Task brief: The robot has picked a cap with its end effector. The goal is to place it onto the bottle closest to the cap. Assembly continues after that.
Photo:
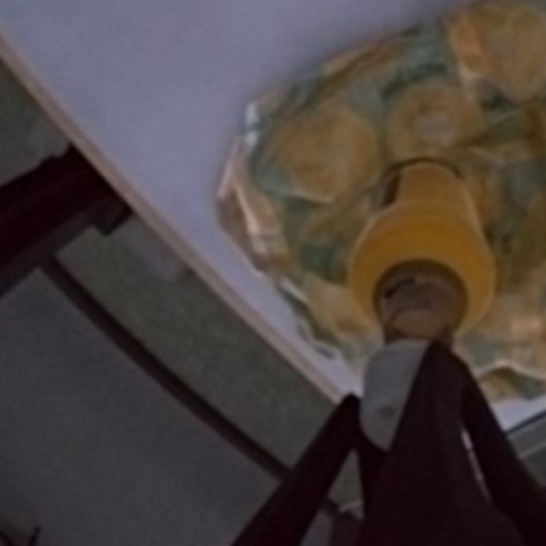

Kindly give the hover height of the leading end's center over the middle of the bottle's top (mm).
21.1
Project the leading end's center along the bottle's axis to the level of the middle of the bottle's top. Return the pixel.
(417, 337)
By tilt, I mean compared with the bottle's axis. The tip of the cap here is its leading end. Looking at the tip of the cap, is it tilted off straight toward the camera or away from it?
Toward
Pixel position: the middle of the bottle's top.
(418, 336)
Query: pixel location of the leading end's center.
(415, 376)
